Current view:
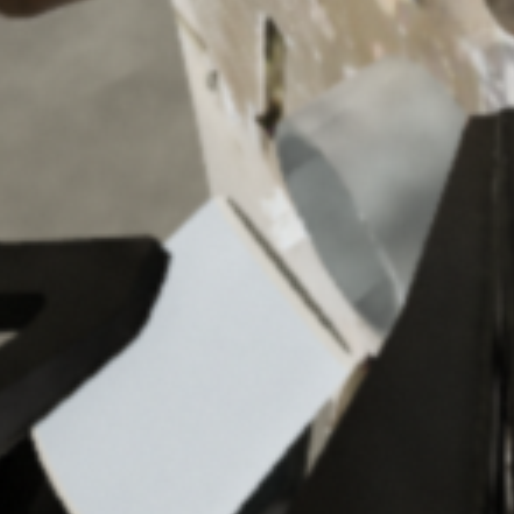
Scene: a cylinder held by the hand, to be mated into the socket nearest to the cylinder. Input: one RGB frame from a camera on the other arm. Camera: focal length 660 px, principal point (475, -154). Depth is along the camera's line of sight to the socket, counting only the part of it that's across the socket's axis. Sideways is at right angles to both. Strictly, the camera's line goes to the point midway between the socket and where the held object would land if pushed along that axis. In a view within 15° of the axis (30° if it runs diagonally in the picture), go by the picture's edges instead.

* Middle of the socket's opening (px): (332, 229)
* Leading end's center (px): (287, 272)
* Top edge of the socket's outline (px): (281, 135)
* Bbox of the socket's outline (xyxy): [280, 132, 395, 331]
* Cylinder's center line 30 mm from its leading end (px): (116, 454)
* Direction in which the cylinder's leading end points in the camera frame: [0.67, -0.55, 0.50]
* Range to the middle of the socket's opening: 13.0 cm
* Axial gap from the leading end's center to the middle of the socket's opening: 8.1 mm
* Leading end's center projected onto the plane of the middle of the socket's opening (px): (330, 239)
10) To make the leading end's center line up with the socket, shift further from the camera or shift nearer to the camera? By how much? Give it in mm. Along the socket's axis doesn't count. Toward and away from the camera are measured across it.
Unclear from this view: somewhere between 6.0 mm nearer and 4.0 mm further. A closer look or another angle would help.
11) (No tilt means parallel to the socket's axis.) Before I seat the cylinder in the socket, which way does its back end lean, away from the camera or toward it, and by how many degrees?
Away from the camera, by 11 degrees.
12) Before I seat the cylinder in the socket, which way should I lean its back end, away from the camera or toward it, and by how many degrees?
Toward the camera, by 11 degrees.
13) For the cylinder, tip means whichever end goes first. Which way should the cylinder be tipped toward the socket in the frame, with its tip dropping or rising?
dropping
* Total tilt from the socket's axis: 15°
